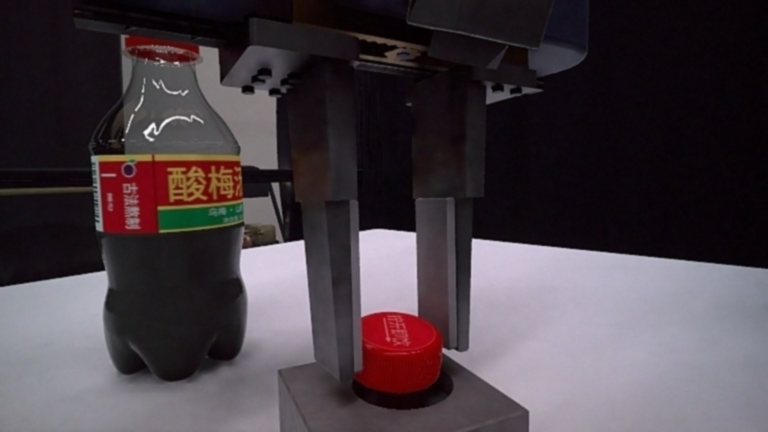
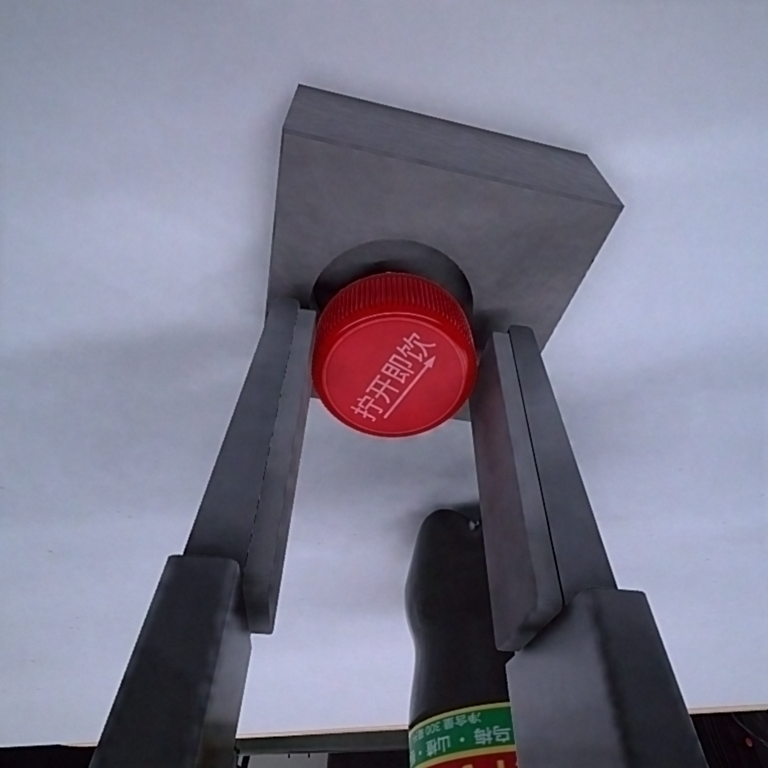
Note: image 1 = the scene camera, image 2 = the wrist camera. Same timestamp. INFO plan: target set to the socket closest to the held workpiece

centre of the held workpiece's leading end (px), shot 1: (393, 365)
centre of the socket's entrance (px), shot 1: (402, 382)
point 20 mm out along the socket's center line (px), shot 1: (401, 320)
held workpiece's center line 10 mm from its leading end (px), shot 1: (395, 337)
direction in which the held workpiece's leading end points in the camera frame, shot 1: [-0.07, 0.97, 0.22]
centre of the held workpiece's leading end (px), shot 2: (392, 342)
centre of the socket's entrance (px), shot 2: (391, 312)
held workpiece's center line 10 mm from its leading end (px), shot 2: (393, 371)
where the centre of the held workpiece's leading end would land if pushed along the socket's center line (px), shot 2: (392, 330)
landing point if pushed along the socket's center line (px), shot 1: (393, 377)
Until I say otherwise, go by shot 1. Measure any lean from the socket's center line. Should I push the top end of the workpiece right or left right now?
Left
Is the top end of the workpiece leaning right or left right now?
Right
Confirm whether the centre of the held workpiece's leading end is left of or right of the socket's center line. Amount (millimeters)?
2.9 mm left
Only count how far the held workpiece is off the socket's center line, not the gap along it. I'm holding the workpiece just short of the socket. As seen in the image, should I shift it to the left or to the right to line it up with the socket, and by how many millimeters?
To the right, 2.9 mm
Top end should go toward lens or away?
away
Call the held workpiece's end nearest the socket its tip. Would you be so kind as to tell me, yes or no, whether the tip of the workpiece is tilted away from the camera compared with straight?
Yes
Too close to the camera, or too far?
Too far.
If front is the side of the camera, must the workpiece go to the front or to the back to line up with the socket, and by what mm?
To the front, 3.3 mm.
